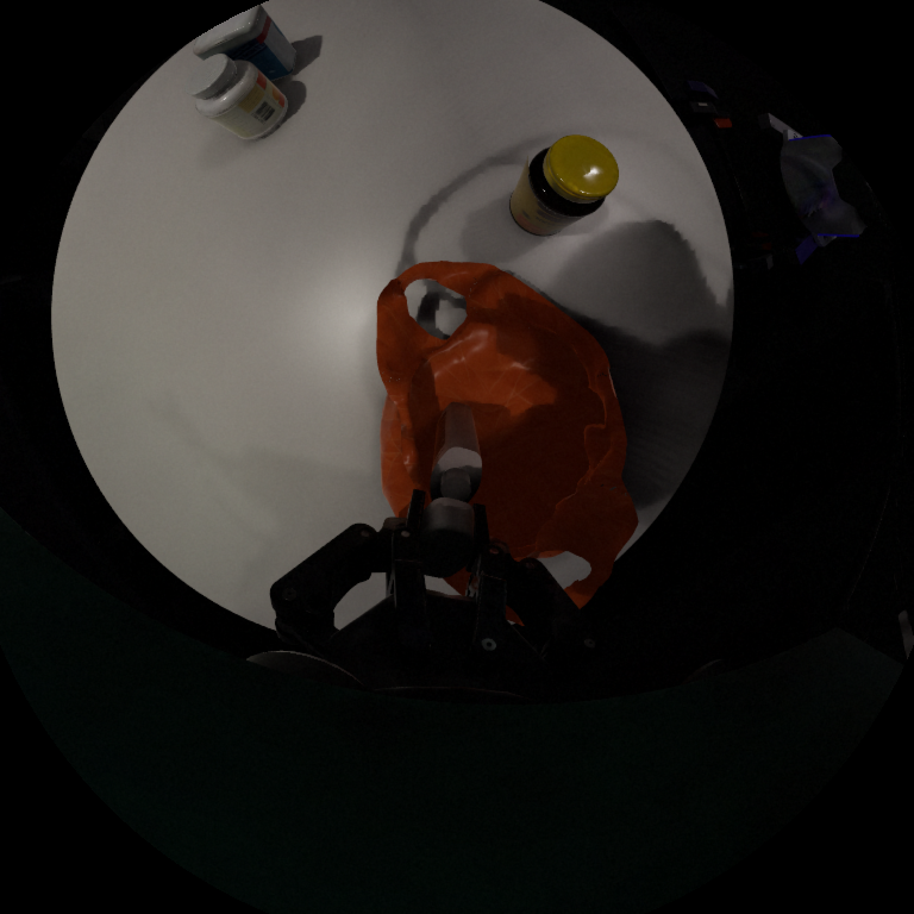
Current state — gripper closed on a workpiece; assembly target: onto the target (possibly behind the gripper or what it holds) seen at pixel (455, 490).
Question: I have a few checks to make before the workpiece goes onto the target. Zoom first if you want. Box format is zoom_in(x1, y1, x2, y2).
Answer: zoom_in(380, 470, 500, 590)
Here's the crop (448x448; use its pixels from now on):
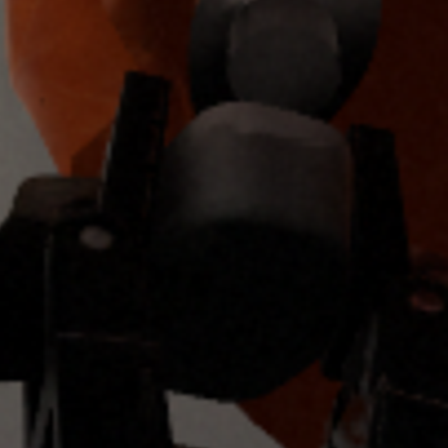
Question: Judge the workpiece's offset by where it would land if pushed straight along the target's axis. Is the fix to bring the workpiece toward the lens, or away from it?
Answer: Toward the lens, 11 mm.
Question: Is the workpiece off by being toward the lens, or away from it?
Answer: Away from the lens, 11 mm.
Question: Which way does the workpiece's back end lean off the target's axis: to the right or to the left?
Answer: Left
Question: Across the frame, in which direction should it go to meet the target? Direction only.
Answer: right
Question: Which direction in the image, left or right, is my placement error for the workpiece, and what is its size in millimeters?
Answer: Left, 6 mm
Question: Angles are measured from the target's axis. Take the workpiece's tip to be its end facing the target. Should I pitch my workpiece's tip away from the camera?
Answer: Yes.
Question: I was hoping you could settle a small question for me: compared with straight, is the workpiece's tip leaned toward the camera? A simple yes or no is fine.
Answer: Yes
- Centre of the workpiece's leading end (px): [241, 208]
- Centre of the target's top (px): [284, 74]
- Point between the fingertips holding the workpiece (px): [245, 149]
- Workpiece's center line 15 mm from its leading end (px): [234, 287]
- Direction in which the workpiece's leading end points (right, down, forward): [0.05, -0.62, 0.79]
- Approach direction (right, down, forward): [-0.01, -0.44, 0.90]
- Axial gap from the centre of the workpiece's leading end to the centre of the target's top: 21 mm
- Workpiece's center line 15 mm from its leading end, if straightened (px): [240, 272]
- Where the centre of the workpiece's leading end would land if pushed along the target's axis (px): [243, 130]
